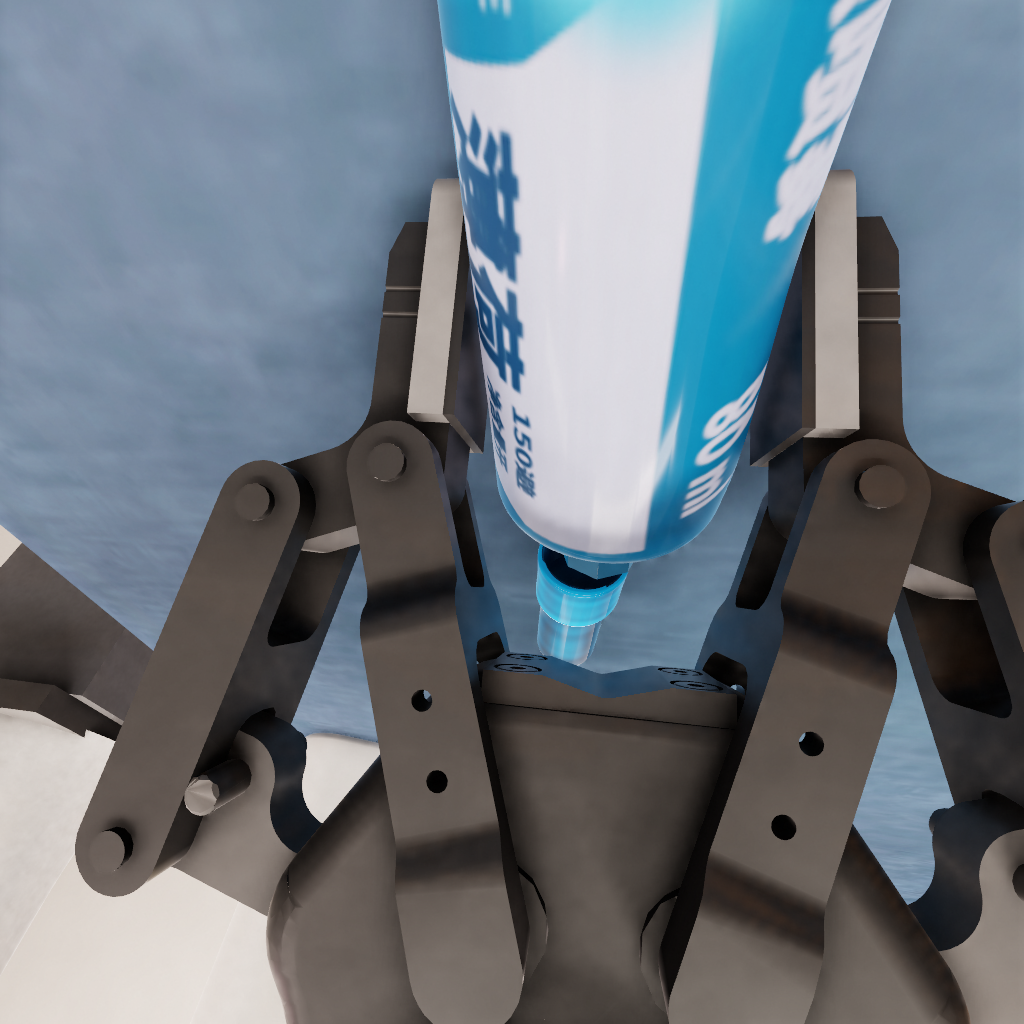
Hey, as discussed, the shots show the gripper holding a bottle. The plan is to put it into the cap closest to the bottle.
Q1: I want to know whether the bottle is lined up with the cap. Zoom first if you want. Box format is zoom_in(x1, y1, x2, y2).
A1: zoom_in(410, 390, 750, 730)
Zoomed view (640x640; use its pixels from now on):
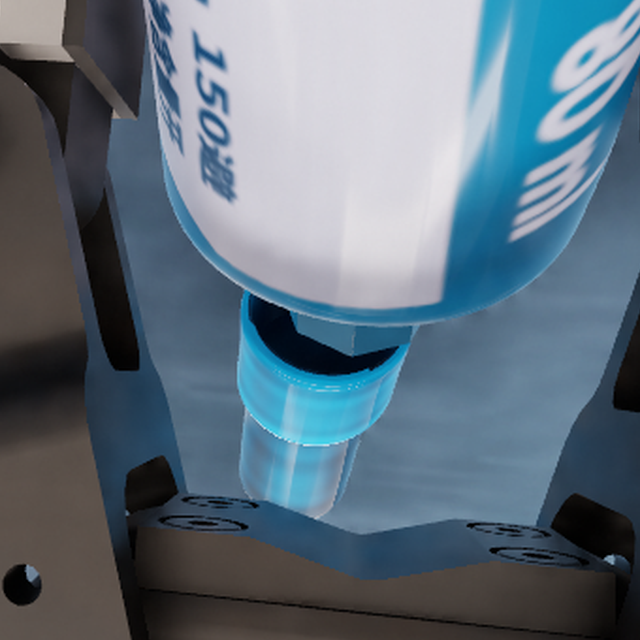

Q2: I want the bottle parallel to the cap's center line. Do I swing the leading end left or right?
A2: left

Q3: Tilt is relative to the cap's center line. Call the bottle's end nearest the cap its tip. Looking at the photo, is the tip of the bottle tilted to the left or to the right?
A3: To the right.

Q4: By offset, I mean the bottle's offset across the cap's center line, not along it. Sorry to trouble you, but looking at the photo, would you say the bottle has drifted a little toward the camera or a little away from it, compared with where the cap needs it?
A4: toward

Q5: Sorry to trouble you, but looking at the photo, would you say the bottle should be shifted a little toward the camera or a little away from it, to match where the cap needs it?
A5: away
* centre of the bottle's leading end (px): x=356, y=293
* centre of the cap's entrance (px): x=328, y=308
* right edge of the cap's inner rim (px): x=405, y=325
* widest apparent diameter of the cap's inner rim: 157 px
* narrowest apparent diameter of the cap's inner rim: 124 px
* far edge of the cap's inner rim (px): x=341, y=249
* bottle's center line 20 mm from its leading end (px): x=366, y=184
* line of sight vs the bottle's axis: 36.8°
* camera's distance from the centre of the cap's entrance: 13.8 cm
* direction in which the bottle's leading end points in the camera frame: [0.06, 0.64, 0.76]
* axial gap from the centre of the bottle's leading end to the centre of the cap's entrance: 6.7 mm
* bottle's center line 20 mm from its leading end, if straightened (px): x=381, y=185
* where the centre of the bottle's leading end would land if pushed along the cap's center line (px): x=349, y=323
